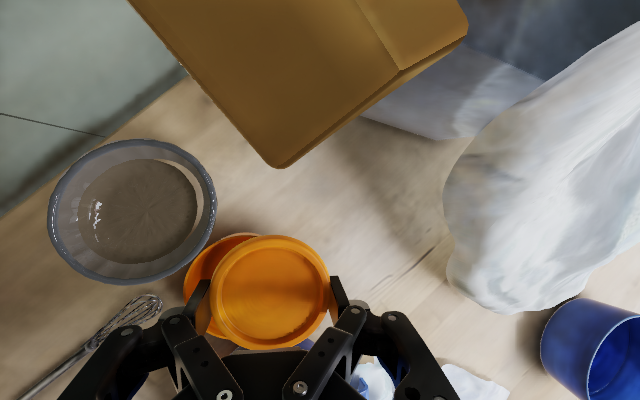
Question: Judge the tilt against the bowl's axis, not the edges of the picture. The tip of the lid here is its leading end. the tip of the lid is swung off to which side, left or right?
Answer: right
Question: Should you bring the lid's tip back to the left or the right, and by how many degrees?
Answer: The left, 6°
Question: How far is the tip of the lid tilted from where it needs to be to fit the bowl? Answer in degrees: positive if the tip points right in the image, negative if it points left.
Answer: +6°
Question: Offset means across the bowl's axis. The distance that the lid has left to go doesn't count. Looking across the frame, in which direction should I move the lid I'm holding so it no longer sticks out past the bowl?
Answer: To the left.
